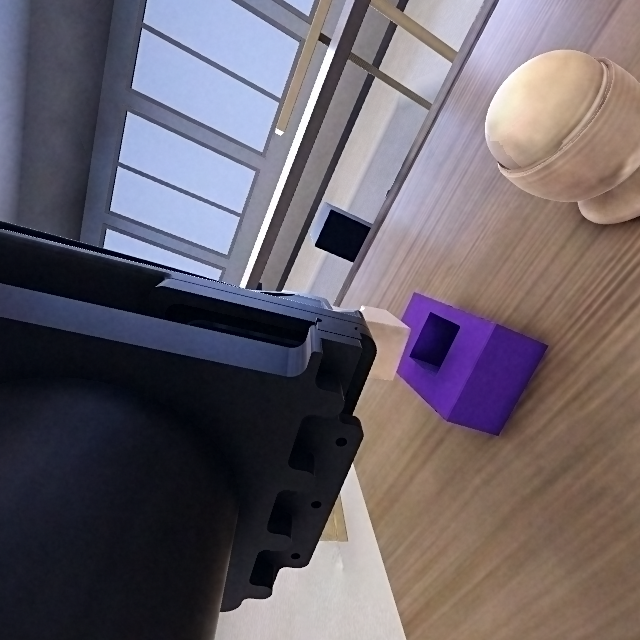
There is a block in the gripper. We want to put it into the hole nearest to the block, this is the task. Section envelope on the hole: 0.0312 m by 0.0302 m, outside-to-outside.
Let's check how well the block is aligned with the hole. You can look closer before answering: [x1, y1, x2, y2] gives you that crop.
[340, 280, 530, 470]
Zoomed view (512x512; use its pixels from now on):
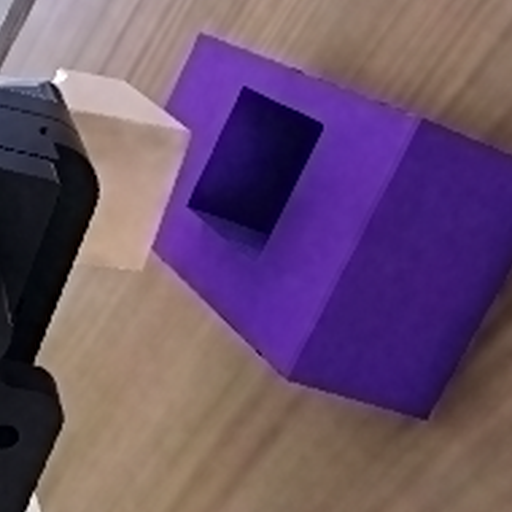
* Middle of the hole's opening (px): (249, 169)
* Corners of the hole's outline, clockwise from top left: (243, 85), (325, 123), (255, 264), (185, 207)
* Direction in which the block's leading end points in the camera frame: [0.93, 0.17, 0.33]
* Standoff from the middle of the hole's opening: 27.3 mm
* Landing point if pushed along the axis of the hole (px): (245, 210)
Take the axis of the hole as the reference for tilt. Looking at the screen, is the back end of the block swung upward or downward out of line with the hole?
downward
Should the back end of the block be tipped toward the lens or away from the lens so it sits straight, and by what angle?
Away from the lens, 2°
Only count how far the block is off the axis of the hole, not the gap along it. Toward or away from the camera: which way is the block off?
Toward the camera
